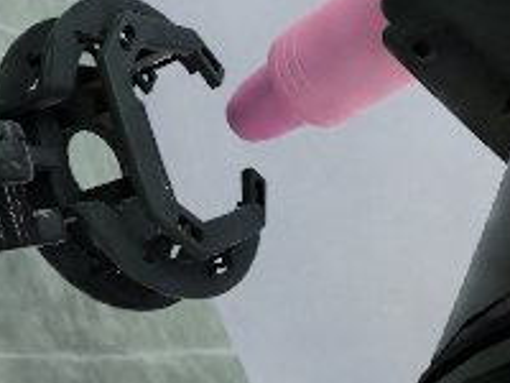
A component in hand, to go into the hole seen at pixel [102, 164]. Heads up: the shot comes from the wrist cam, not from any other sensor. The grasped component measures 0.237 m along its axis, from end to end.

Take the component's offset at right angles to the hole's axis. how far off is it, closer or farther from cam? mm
farther, 8.6 mm
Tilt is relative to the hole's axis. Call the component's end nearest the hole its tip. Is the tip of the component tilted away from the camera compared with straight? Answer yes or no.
yes
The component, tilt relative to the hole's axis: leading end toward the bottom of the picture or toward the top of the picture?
down
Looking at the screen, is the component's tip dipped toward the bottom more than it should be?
Yes
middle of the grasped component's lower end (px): [245, 119]
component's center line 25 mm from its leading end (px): [289, 91]
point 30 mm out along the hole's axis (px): [165, 142]
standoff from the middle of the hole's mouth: 57.4 mm
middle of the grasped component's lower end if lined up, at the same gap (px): [230, 117]
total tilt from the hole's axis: 22°
